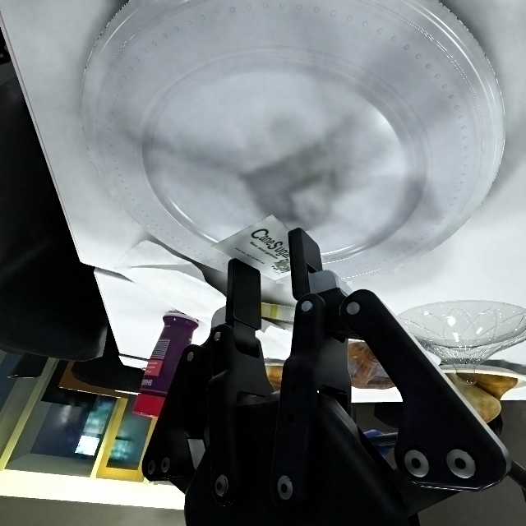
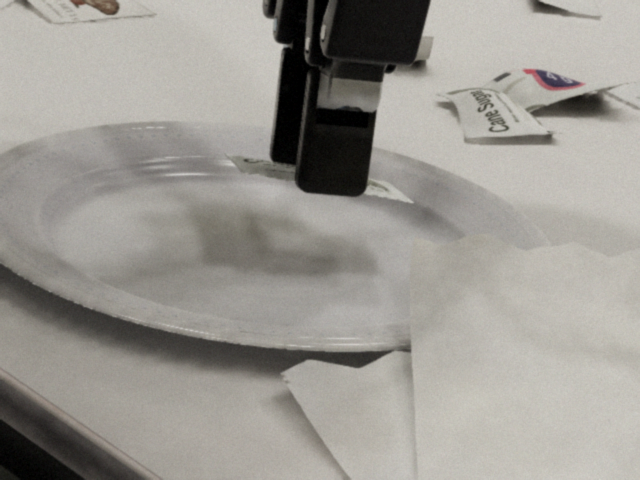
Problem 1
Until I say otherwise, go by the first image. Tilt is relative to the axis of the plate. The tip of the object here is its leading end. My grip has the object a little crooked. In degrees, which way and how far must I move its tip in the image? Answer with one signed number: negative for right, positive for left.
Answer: -13°
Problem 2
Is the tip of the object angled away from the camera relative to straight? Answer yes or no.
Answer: yes
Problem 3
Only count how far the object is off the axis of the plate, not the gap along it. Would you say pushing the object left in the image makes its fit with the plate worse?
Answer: No
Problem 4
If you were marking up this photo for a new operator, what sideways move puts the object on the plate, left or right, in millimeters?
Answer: Left, 1.8 mm
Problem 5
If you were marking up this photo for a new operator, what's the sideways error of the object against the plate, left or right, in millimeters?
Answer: Right, 1.8 mm
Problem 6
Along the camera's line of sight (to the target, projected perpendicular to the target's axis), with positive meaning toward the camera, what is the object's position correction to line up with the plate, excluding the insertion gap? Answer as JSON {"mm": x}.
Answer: {"mm": 16.4}
